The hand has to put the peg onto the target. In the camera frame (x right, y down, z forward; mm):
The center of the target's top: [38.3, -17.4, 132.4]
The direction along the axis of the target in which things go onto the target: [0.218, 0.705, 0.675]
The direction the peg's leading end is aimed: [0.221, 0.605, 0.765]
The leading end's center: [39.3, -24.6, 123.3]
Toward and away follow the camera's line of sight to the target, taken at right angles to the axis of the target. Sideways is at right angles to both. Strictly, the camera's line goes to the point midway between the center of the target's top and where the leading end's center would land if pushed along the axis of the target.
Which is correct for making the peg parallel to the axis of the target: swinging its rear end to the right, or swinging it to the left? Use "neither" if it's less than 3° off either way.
neither

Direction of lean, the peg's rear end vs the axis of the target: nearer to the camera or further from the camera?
nearer

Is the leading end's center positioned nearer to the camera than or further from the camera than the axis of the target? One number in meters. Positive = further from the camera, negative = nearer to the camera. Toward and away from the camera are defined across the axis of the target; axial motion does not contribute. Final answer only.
-0.0009

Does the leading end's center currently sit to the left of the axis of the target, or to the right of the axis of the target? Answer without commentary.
right
